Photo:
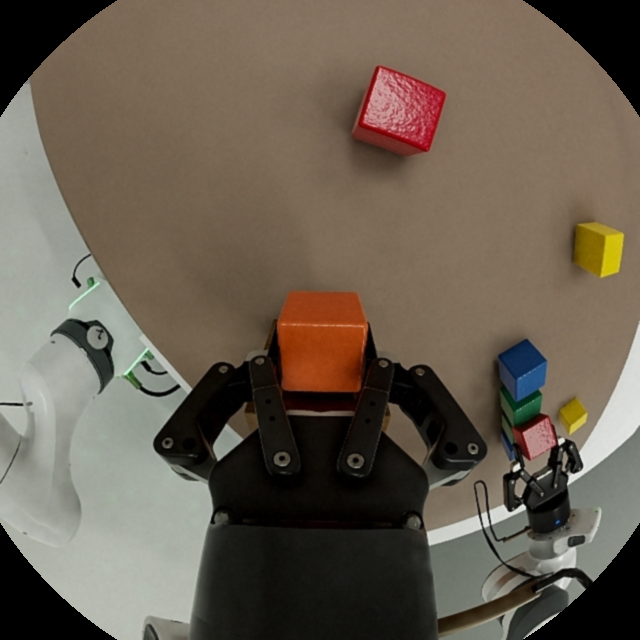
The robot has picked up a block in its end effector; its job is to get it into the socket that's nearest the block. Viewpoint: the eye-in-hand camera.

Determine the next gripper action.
Swing the block's rear end 4 deg towards the camera, pivoting on its leading end. Move the block 3 mm left and 2 mm away from the camera. Then push it straight in.
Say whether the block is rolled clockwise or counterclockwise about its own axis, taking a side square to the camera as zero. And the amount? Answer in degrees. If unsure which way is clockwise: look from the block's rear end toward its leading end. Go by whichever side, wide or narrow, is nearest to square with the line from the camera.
0 deg
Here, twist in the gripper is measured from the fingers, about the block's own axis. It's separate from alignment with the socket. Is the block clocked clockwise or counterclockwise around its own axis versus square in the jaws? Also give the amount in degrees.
0 deg
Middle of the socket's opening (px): (318,373)
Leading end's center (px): (321,369)
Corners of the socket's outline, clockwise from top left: (287,351), (351,352), (356,400), (278,398)
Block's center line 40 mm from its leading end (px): (322,317)
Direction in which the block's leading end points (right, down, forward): [-0.01, 0.89, 0.45]
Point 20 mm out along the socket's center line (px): (318,351)
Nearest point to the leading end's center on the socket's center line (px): (318,367)
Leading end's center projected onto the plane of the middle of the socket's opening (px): (321,375)
